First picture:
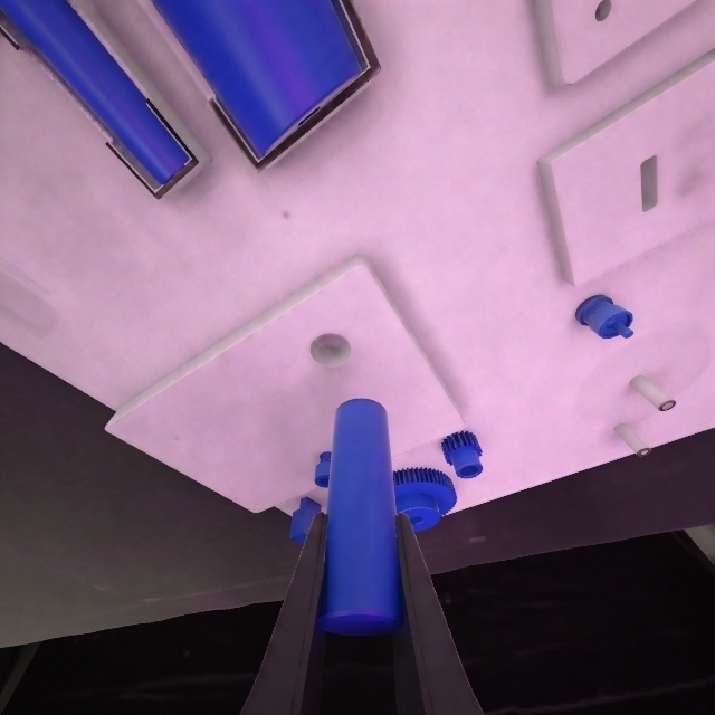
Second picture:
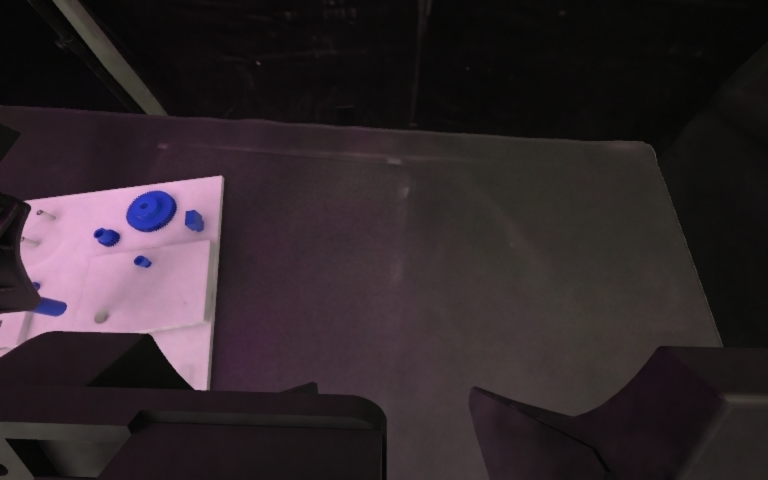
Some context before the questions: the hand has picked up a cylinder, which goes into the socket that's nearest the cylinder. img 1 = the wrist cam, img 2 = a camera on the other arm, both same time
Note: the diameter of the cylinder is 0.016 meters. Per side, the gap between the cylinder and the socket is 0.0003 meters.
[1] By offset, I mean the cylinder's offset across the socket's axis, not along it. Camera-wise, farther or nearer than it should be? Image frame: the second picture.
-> Farther
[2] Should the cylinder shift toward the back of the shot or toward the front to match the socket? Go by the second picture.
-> Toward the front
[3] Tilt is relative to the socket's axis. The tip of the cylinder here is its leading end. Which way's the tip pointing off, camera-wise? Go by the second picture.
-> Away from the camera.
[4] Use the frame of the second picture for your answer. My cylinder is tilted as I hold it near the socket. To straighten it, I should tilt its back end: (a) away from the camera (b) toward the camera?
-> a
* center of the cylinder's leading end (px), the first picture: [361, 415]
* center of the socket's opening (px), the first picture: [330, 351]
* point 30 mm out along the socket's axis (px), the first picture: [328, 402]
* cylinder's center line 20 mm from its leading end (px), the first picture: [361, 475]
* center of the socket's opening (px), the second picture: [101, 316]
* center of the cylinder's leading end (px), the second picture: [58, 309]
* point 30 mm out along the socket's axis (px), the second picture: [78, 311]
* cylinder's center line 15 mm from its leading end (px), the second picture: [45, 306]
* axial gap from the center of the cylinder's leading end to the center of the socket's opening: 40.3 mm
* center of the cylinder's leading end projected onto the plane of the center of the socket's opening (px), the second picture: [92, 315]
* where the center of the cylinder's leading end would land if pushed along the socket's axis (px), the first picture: [355, 342]
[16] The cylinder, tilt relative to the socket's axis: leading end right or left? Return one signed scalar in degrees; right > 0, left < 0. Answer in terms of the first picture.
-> 3
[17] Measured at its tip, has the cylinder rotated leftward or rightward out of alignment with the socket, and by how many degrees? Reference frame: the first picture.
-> Rightward, 3°
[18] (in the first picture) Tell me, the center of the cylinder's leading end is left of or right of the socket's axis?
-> right
